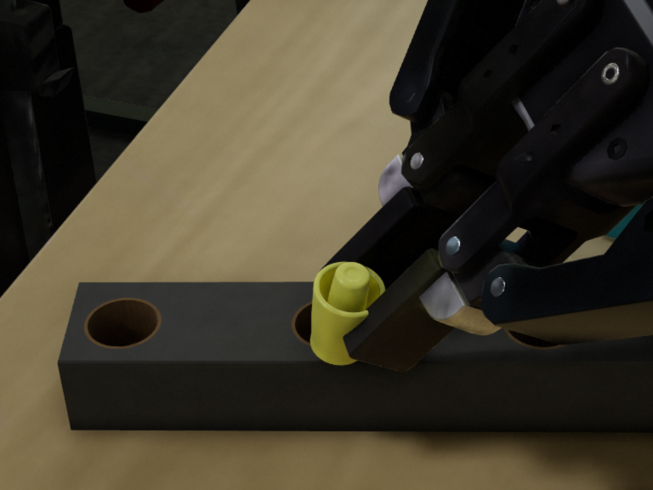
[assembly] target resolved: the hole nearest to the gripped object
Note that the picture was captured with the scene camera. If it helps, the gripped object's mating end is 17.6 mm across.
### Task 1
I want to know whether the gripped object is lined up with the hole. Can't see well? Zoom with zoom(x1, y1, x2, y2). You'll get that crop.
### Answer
zoom(190, 190, 460, 460)
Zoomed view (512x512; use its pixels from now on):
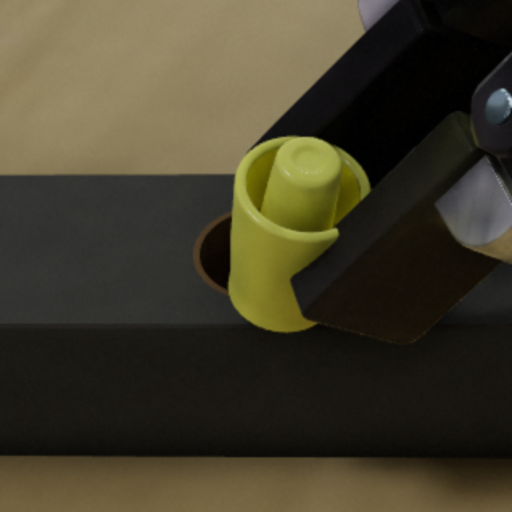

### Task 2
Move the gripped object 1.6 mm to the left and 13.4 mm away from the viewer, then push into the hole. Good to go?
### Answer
No. Tilt the gripped object's back end 10° to the left and 10° away from the viewer, pivoting on its bottom. Then make that move, and guide it straight in.

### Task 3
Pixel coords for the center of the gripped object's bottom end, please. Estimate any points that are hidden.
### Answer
(280, 290)

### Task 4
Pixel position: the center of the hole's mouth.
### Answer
(266, 252)

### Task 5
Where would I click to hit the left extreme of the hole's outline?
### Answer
(199, 255)

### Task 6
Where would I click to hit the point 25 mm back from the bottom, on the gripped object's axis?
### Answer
(306, 174)

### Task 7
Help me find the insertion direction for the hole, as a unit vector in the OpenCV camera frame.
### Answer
[0.04, 0.78, 0.62]

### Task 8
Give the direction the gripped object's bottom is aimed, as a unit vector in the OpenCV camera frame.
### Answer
[-0.13, 0.66, 0.73]

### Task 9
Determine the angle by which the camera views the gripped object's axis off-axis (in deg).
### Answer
39°

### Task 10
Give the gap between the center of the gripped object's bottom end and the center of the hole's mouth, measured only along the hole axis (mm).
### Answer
4.4 mm

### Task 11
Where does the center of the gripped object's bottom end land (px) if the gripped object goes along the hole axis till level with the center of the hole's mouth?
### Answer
(281, 314)

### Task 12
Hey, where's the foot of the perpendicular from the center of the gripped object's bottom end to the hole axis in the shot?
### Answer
(265, 228)
